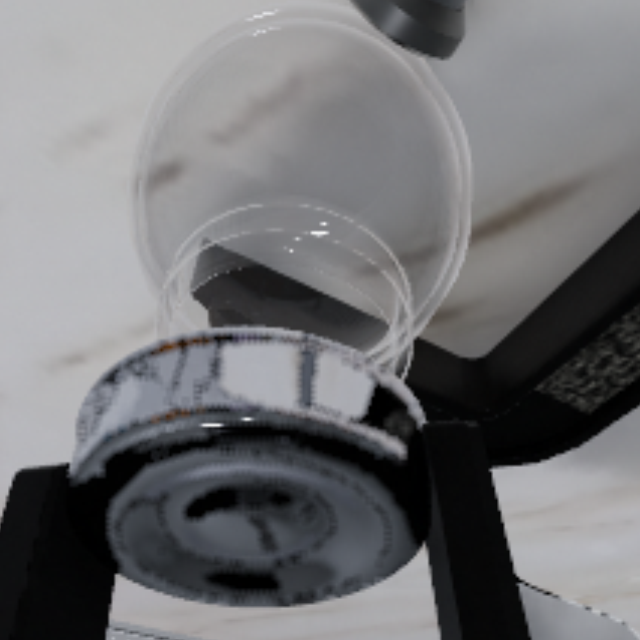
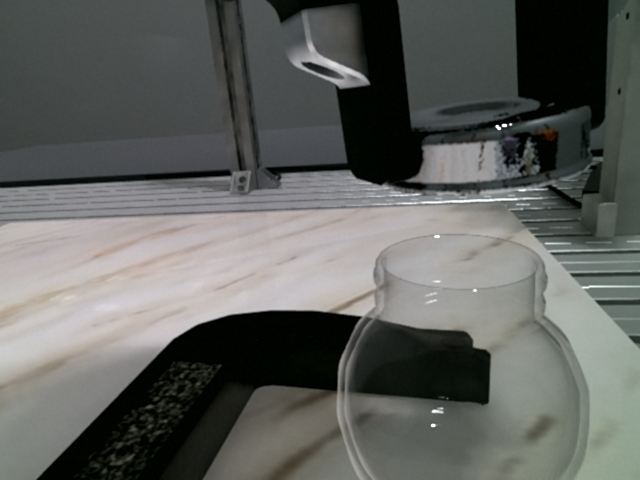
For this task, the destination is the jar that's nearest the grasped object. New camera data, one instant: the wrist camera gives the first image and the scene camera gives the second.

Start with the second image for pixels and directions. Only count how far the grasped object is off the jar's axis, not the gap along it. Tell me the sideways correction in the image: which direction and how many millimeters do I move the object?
Left, 4.9 mm
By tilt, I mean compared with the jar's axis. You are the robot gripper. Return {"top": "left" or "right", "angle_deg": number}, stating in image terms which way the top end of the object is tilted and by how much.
{"top": "left", "angle_deg": 3}
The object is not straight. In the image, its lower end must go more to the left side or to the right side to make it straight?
left
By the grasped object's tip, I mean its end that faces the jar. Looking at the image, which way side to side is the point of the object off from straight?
Right
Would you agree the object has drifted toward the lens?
Yes
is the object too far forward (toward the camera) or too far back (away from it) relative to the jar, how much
too far forward, 5.4 mm
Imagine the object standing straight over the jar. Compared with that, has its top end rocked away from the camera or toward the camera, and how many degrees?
Toward the camera, 3 degrees.
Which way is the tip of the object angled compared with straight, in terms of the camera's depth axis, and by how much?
Away from the camera, 3°
